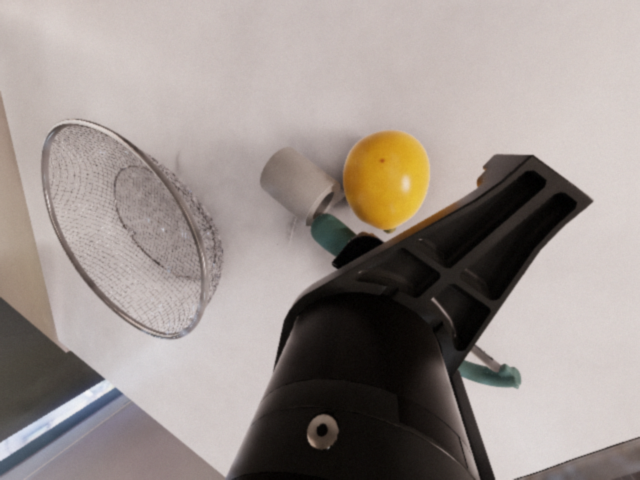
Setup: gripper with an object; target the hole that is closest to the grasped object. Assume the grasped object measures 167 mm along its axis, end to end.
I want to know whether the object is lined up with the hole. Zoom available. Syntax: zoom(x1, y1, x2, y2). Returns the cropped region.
zoom(260, 180, 360, 280)
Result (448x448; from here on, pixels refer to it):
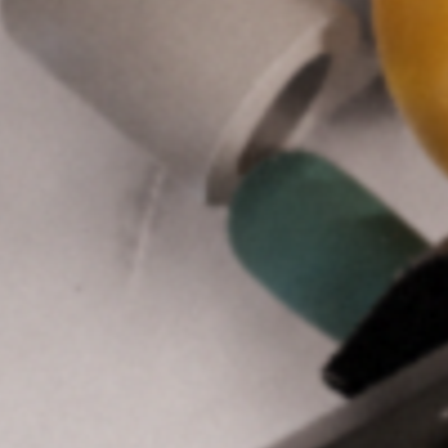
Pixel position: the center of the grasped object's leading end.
(245,180)
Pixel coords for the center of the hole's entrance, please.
(284,115)
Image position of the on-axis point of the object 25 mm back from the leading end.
(355,271)
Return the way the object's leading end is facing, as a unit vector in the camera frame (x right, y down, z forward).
[-0.74, -0.63, 0.23]
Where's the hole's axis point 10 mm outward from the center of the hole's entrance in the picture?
(328,150)
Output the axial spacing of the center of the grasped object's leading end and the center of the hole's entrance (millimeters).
1.4 mm
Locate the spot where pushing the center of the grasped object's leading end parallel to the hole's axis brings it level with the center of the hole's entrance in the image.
(239,175)
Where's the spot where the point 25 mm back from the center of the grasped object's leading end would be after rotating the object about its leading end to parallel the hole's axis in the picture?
(355,271)
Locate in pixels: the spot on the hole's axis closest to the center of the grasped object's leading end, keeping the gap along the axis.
(290,120)
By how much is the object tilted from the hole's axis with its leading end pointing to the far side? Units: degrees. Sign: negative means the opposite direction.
1.6
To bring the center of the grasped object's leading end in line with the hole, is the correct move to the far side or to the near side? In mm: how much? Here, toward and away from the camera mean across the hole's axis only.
Can't tell exactly from this view: somewhere between 4.0 mm to the near side and 8.0 mm to the far side. A closer look or another angle would help.
